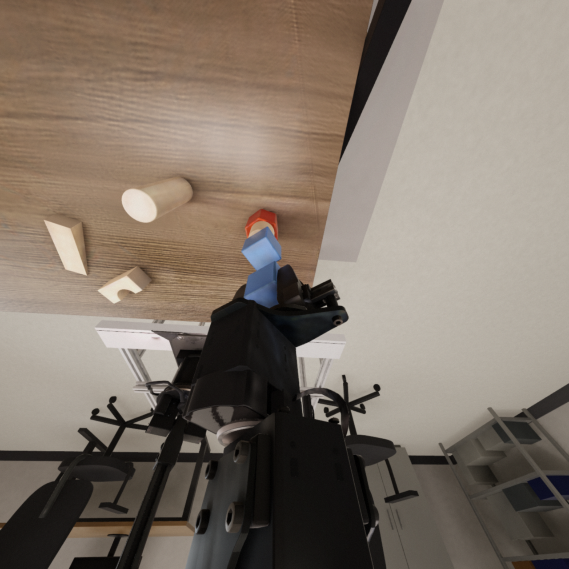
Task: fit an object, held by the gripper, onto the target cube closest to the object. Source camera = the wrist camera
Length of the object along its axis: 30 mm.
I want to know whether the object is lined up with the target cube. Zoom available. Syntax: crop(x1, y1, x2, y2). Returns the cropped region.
crop(230, 230, 330, 330)
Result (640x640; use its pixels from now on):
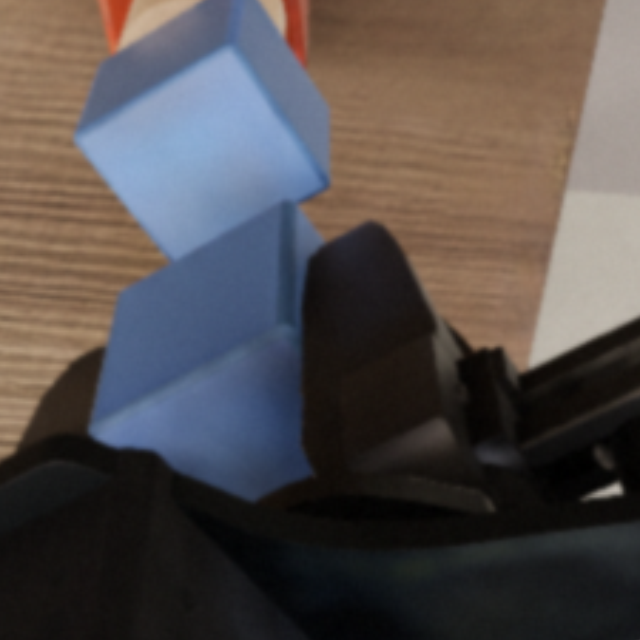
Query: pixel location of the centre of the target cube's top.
[203, 163]
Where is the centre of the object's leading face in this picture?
[261, 318]
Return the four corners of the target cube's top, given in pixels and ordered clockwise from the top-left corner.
[67, 137], [233, 39], [334, 188], [176, 274]
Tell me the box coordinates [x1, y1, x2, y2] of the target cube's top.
[67, 39, 334, 274]
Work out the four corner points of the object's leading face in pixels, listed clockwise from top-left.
[113, 291], [290, 191], [403, 343], [235, 429]
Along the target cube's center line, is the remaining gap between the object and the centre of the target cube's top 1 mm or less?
no
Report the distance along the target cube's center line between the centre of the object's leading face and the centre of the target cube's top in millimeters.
27.7 mm
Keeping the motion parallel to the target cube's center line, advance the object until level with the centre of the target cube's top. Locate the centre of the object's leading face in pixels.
[268, 220]
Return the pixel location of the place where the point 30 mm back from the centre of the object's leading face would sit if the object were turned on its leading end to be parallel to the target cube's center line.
[251, 455]
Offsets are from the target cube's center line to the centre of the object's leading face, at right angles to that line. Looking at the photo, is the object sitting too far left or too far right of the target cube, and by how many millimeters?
Too far right, 10.9 mm
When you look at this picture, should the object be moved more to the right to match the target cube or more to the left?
left
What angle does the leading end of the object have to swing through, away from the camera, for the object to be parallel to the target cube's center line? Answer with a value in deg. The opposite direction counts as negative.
1.3
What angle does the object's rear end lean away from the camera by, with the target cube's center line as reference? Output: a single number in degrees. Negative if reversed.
1.3
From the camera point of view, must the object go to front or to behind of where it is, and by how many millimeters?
To front, 8.4 mm
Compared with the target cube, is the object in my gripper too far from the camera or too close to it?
It's too far from the camera.
